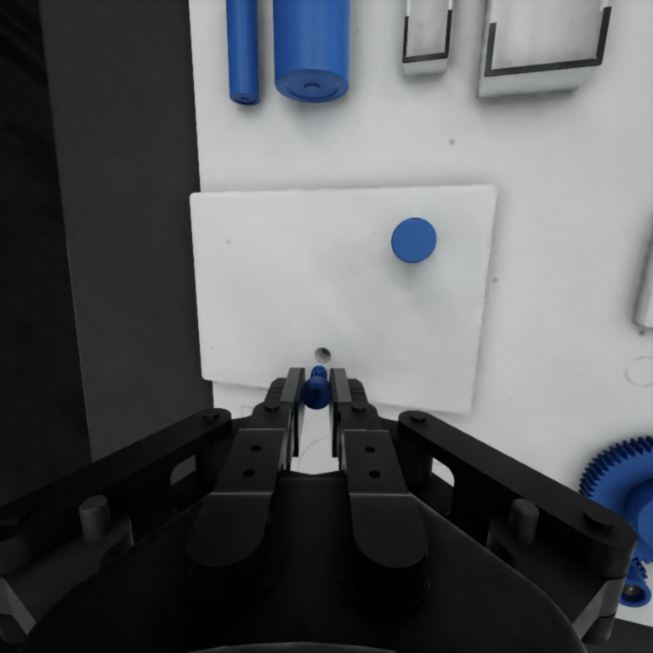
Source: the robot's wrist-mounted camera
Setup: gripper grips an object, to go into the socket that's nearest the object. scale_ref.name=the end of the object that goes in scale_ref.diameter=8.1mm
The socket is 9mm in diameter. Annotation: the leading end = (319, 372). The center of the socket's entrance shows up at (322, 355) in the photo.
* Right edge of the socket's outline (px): (330, 356)
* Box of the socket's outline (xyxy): [314, 347, 330, 364]
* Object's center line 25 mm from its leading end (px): (316, 393)
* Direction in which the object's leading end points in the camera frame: [0.02, -0.23, 0.97]
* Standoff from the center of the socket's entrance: 9 mm
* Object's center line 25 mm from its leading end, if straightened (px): (303, 392)
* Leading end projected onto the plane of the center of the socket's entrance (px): (324, 367)
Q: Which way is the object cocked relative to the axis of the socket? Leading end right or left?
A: Left
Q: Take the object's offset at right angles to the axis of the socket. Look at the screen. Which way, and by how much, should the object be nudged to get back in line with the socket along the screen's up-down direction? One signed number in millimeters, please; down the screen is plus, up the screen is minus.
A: -6 mm
